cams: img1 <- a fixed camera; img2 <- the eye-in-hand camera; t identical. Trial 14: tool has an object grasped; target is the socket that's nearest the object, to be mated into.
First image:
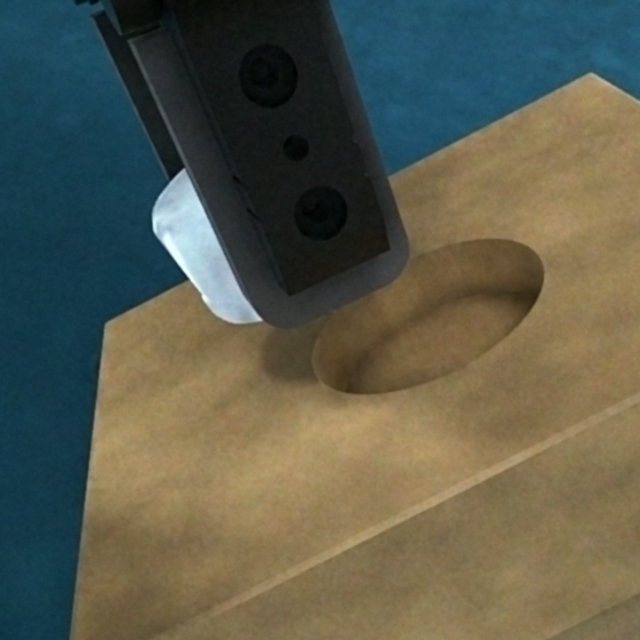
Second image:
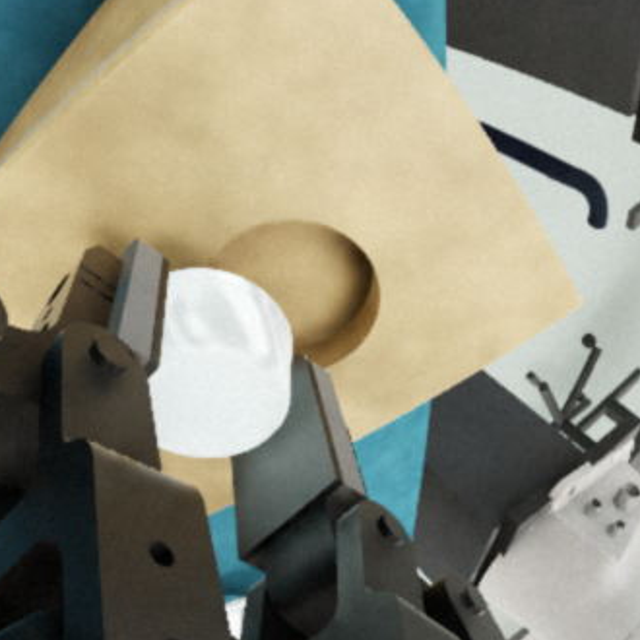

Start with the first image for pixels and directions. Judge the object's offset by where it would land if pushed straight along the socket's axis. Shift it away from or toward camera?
Toward
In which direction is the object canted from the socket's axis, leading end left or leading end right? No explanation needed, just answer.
Right
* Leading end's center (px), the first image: (303, 253)
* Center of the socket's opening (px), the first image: (425, 311)
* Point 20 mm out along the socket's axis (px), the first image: (366, 193)
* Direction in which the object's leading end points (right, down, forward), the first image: [0.46, 0.67, 0.59]
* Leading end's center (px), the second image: (206, 338)
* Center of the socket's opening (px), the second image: (288, 303)
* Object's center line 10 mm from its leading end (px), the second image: (199, 374)
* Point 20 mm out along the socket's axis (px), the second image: (293, 365)
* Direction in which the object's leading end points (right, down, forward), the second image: [0.18, -0.57, 0.80]
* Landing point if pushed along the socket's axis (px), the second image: (210, 301)
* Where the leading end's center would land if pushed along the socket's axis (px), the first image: (341, 319)
